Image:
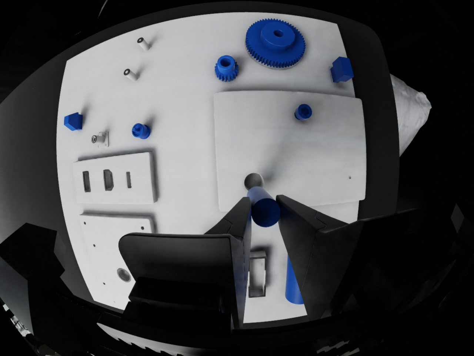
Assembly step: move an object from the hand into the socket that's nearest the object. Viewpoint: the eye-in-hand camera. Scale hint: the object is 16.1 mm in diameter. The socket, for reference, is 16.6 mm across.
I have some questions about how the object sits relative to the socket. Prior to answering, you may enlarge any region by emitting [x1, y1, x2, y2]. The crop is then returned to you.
[210, 140, 310, 240]
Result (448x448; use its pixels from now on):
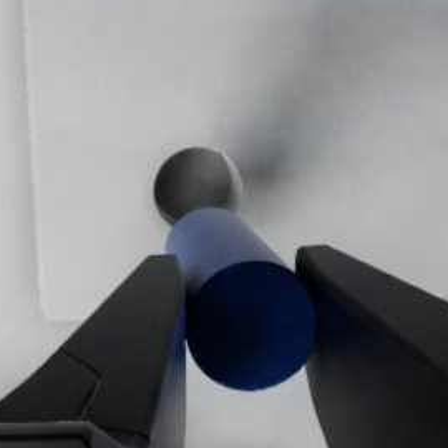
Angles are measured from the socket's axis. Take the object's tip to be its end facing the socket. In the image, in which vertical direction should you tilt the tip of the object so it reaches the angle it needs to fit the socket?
Up
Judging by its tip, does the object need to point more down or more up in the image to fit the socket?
up
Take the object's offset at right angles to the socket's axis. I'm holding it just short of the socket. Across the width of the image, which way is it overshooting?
To the right.
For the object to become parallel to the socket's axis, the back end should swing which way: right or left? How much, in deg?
0.3° right
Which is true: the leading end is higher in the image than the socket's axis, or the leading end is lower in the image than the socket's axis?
lower
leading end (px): x=209, y=252
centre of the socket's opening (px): x=198, y=190
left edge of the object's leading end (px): x=164, y=252
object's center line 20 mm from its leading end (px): x=223, y=276
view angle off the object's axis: 12.1°
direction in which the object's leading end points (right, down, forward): [0.00, -0.08, 1.00]
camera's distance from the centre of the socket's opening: 15.8 cm
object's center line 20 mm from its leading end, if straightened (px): x=224, y=279
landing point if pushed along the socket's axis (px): x=202, y=237
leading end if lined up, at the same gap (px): x=205, y=201
